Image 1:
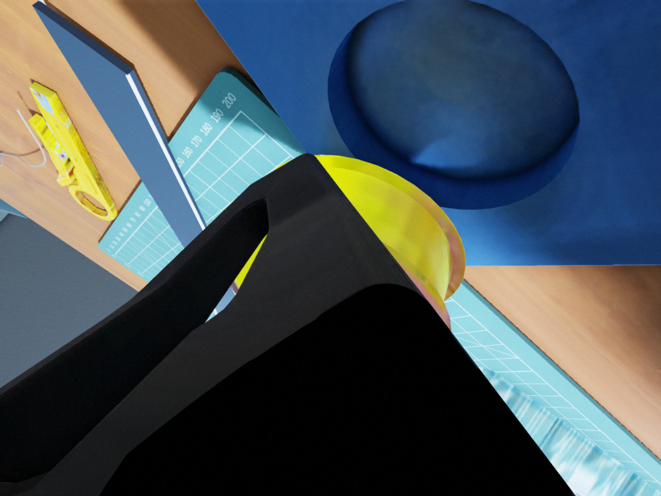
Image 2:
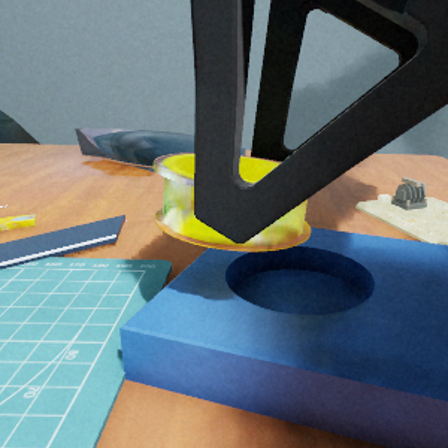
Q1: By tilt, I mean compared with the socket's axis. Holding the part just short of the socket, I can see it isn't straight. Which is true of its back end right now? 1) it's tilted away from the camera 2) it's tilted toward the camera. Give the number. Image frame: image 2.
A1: 1
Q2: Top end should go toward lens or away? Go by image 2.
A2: toward
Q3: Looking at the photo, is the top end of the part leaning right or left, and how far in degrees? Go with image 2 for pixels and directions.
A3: Right, 5°
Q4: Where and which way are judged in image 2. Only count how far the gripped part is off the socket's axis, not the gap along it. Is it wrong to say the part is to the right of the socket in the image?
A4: Yes
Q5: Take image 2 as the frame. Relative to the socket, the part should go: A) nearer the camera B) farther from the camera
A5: B
